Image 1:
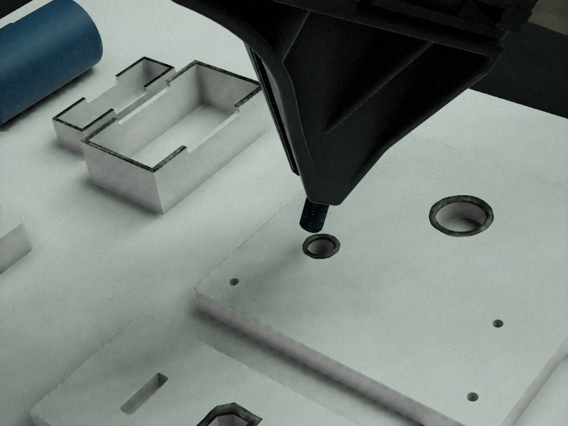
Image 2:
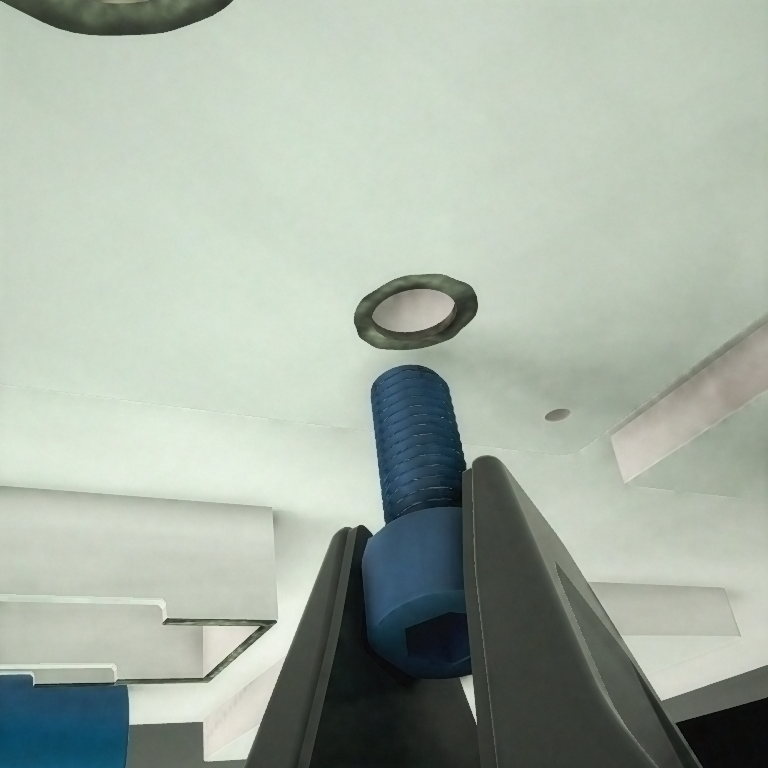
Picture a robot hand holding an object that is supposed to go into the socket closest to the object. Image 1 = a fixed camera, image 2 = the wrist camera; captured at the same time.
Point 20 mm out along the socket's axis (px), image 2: (445, 491)
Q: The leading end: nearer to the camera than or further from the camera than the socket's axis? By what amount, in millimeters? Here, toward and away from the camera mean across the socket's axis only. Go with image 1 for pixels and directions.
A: Further, 2.2 mm
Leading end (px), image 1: (310, 225)
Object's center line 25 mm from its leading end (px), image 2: (444, 602)
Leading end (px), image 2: (409, 393)
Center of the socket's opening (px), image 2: (414, 315)
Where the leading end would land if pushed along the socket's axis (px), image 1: (313, 242)
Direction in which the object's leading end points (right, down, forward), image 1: [-0.19, 0.74, 0.65]
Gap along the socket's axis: 7.6 mm
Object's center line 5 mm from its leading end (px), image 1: (314, 214)
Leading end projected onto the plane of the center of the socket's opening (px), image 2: (399, 333)
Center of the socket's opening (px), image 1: (320, 245)
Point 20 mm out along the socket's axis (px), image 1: (315, 200)
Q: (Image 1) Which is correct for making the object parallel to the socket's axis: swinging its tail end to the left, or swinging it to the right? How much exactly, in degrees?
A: Left, 17 degrees
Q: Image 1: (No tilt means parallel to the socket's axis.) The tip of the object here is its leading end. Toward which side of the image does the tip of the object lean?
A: Left
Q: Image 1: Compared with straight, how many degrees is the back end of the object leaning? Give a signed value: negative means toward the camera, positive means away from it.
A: -3°
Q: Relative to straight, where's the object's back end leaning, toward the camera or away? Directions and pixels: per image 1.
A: It's leaning toward the camera.
